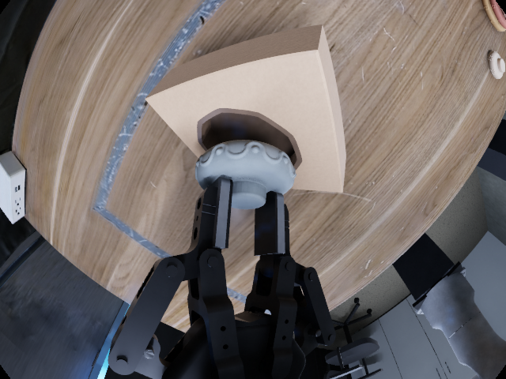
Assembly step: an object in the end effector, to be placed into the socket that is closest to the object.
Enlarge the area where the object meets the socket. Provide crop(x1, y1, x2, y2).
crop(120, 40, 340, 260)
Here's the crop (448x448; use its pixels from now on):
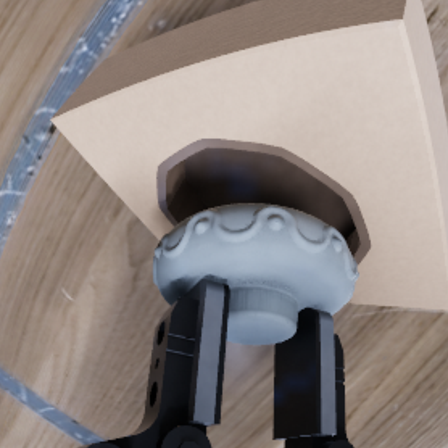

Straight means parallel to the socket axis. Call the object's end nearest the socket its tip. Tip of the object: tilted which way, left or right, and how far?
16° to the left

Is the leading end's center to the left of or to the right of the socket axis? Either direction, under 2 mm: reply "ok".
right

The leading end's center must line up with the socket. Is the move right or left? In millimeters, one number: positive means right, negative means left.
-2.9

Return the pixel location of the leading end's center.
(255, 253)

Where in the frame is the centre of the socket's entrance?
(257, 224)

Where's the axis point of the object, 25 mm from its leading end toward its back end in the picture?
(252, 328)

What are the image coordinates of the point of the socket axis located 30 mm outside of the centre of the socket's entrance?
(226, 303)

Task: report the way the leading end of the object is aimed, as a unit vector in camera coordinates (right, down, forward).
[0.02, -0.91, 0.40]

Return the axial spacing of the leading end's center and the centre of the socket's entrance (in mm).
10.4 mm

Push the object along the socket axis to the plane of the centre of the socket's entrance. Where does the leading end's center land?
(265, 227)

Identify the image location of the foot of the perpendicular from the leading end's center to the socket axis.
(247, 249)

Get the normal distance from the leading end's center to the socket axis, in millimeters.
2.9 mm
